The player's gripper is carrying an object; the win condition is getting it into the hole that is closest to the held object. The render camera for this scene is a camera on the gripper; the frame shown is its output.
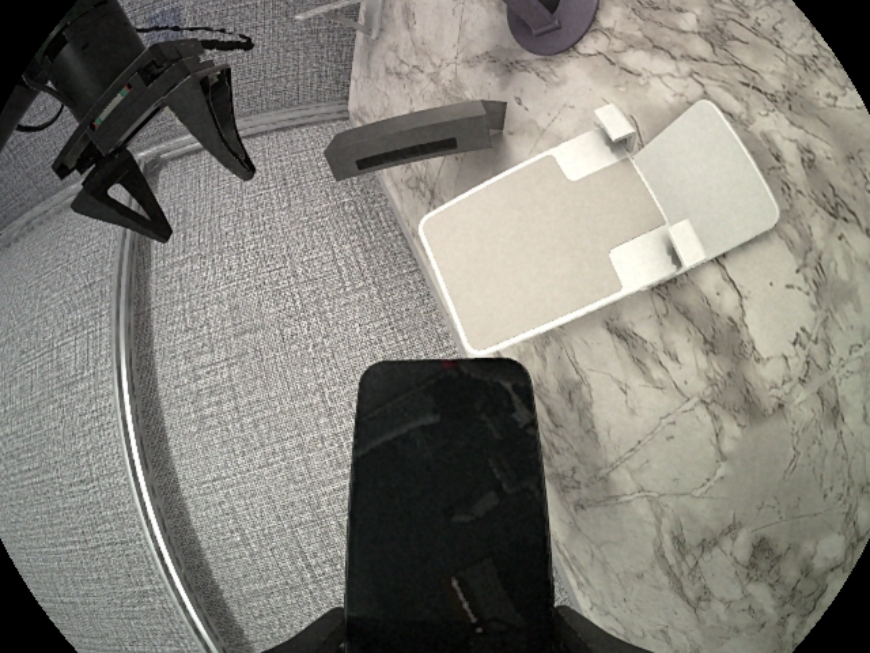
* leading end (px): (444, 362)
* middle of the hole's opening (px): (405, 153)
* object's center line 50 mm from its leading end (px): (447, 479)
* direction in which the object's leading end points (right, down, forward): [-0.01, -0.81, 0.58]
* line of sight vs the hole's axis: 24°
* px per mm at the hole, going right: 1.5
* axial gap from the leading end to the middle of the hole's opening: 145.5 mm
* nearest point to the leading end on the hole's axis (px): (376, 323)
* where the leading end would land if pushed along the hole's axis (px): (442, 186)
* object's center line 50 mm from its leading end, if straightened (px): (445, 479)
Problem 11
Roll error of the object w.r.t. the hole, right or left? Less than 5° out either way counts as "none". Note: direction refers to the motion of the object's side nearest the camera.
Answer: right
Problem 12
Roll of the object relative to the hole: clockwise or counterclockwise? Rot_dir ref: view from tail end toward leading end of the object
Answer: clockwise
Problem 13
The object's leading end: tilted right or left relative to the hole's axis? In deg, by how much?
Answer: left, 1°
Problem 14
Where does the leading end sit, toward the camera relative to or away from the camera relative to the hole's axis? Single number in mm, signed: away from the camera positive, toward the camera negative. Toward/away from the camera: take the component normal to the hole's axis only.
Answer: 25.2
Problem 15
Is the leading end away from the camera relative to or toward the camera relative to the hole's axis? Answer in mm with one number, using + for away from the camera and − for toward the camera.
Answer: 25.2
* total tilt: 1°
